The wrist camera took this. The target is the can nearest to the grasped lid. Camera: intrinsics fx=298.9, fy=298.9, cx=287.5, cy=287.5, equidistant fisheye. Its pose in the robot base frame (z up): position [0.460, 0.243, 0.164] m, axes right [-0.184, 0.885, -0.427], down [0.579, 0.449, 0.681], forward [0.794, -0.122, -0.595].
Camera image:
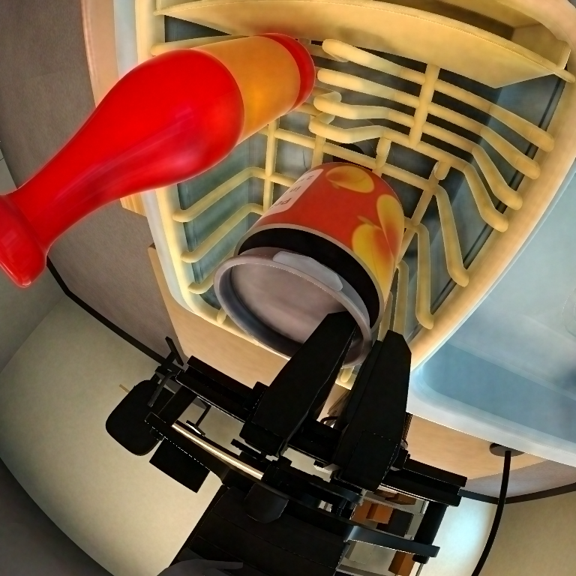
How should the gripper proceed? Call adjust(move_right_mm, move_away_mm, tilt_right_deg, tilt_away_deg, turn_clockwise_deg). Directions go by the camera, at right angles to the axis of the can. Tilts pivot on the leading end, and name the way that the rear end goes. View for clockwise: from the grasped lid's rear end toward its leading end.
adjust(0.0, -3.8, -1, -4, 0)
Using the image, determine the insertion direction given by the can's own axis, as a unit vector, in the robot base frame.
[0.00, 0.00, -1.00]
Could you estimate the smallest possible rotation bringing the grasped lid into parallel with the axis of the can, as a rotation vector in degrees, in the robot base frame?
[1, -4, 0]
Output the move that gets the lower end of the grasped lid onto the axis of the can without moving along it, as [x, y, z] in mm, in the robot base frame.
[-3.8, 0.3, 0.0]
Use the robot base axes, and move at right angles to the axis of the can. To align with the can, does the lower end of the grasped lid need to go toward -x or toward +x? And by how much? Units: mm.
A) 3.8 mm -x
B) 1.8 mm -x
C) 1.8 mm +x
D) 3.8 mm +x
A
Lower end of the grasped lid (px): [296, 305]
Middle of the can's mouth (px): [303, 292]
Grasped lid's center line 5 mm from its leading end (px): [290, 315]
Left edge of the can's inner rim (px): [237, 254]
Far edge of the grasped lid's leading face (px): [280, 333]
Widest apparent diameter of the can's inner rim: 155 px
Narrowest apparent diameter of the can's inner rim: 97 px
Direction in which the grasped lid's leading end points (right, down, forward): [0.43, -0.72, 0.55]
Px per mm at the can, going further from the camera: 1.6
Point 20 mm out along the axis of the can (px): [280, 332]
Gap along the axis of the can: 4.2 mm
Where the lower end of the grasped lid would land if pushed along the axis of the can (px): [300, 297]
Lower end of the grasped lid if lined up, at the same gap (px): [299, 300]
